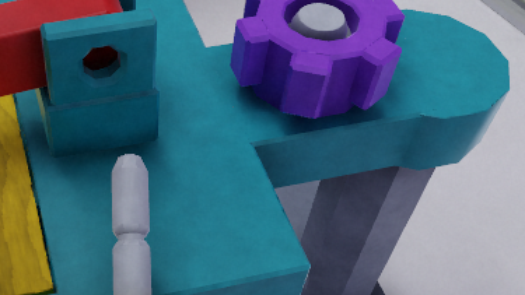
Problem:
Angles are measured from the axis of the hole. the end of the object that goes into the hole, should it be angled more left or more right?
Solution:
left
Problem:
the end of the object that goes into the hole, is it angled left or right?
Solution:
right
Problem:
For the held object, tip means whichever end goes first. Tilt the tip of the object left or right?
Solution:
Left
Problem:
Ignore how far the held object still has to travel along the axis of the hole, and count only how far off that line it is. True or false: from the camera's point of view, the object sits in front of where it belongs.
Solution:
True
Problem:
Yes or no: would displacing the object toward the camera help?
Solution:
No
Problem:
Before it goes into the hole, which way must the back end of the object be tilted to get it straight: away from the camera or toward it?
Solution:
The back end must be tilted 18° toward the camera.
